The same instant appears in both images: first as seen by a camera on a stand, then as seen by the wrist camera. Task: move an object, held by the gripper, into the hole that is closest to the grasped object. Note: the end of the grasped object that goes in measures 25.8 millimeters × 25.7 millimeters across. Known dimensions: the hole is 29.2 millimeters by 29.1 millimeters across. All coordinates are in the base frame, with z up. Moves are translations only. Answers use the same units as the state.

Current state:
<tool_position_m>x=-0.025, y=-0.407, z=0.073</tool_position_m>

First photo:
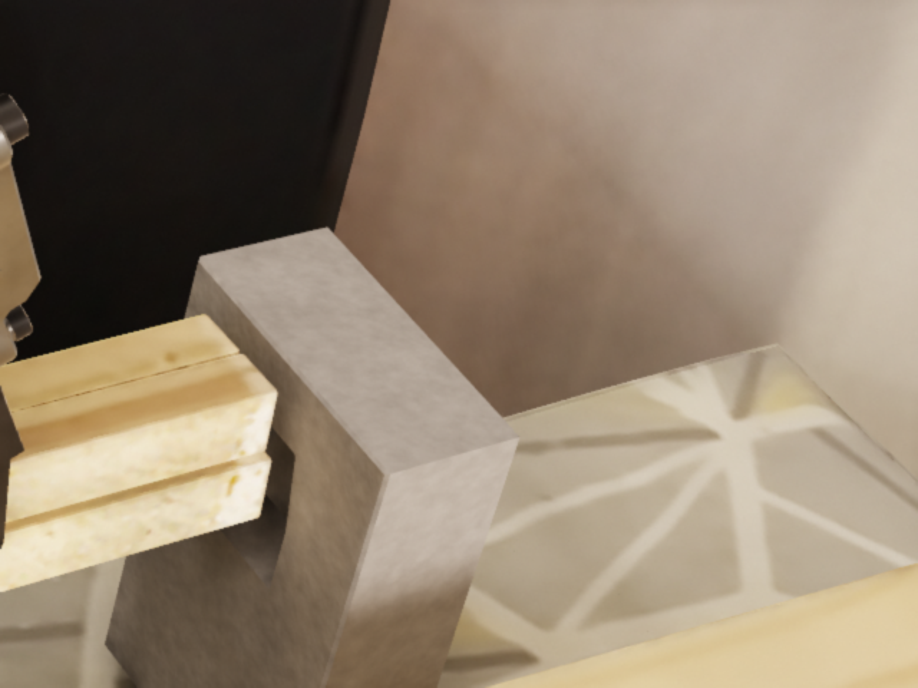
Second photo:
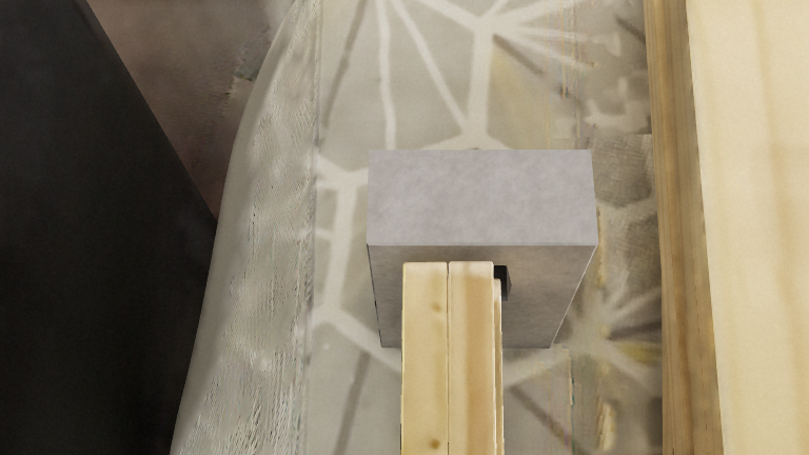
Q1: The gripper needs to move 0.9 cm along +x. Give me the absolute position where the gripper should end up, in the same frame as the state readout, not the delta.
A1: x=-0.016, y=-0.407, z=0.073
